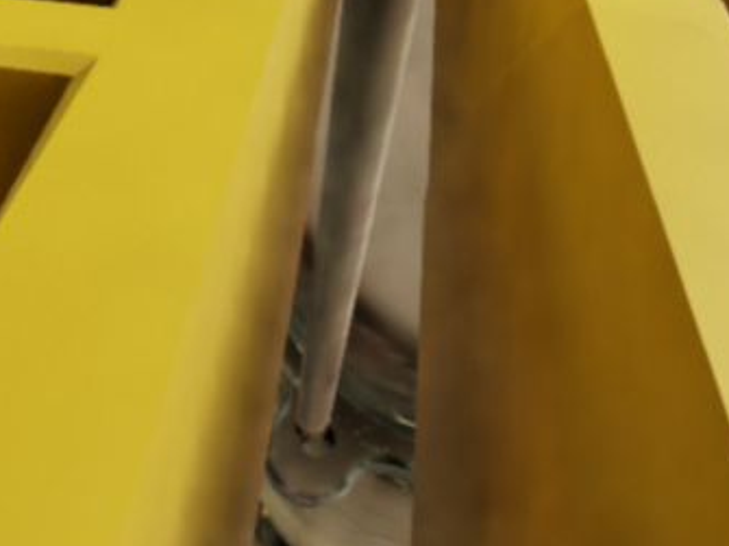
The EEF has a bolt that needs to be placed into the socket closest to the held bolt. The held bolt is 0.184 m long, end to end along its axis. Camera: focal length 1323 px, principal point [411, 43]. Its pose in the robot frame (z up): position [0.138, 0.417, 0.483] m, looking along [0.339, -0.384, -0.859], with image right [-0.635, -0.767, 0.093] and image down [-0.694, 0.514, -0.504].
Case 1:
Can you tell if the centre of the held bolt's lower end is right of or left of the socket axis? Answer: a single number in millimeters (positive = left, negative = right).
1.6

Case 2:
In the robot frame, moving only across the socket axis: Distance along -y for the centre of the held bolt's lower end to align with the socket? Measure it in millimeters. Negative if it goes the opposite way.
2.3

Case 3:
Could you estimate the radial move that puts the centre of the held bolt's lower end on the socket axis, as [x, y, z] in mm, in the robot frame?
[0.3, -2.3, 0.0]

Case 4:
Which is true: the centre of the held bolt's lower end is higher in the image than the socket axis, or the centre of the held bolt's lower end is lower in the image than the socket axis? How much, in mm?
lower, 1.7 mm

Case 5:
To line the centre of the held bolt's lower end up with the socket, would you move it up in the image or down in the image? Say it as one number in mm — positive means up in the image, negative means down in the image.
1.7

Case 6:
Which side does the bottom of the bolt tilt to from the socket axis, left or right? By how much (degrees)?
left, 1°

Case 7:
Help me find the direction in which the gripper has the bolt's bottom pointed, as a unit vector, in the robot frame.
[0.04, -0.02, -1.00]

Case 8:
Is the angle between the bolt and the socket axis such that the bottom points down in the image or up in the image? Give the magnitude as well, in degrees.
up, 2°

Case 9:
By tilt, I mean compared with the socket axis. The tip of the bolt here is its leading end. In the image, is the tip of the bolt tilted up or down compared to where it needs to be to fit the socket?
up
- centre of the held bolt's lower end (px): [311, 426]
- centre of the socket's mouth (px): [318, 440]
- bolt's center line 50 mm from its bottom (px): [324, 346]
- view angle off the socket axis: 14°
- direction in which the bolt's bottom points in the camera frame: [-0.10, 0.47, 0.88]

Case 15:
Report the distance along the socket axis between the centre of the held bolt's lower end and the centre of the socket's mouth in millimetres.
Unclear when looking along the axis: about 7 to 32 mm. A side view would settle it.
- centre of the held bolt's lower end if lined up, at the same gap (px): [321, 416]
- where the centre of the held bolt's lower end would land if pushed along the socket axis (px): [308, 449]
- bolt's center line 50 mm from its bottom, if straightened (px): [321, 329]
